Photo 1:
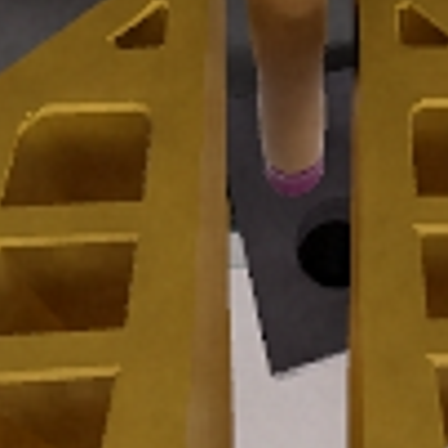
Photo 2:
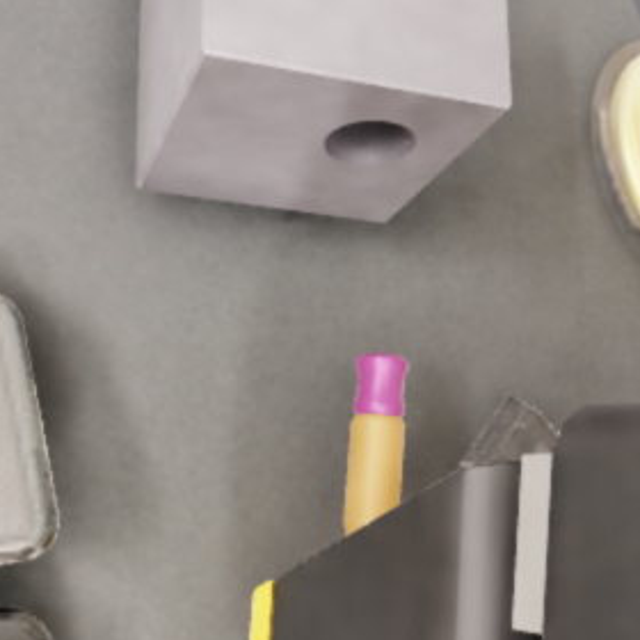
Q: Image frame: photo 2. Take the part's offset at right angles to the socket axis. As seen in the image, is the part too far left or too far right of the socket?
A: Too far right

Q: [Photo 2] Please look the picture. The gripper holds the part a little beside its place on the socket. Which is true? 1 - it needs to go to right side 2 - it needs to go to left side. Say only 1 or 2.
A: 2

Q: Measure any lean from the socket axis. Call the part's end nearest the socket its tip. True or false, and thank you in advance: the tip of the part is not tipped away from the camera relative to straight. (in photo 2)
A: True

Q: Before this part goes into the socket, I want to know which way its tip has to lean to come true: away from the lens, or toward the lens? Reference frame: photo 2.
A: Away from the lens

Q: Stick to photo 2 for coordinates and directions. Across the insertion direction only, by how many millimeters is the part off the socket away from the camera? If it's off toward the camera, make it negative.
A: +9.2 mm

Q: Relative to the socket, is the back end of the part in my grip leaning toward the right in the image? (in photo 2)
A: No

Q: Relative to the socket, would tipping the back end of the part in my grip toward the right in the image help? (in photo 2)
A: Yes
